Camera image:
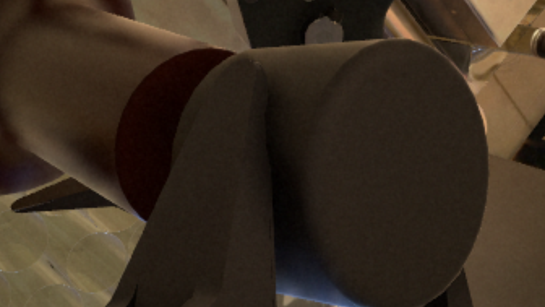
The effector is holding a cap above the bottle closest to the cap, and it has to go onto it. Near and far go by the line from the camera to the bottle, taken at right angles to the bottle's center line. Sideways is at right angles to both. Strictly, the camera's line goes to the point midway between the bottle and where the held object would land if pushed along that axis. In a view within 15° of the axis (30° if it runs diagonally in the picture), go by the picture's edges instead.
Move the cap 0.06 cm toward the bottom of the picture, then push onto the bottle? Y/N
No. Tilt the cap's rear end 13.2° toward the bottom of the picture and 5.7° nearer to the camera, pivoting on its leading end. Then make that move, and guide it straight on.
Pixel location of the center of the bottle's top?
(208, 145)
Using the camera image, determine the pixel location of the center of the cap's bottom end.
(268, 168)
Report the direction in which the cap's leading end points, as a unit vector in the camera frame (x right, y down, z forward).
[-0.66, -0.04, 0.75]
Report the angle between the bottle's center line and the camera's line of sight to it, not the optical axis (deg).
30.0
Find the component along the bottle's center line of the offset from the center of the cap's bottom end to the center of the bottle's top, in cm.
1.66
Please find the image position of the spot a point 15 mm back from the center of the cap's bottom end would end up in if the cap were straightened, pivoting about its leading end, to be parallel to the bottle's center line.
(333, 197)
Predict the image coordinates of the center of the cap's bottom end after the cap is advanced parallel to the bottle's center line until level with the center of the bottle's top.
(210, 141)
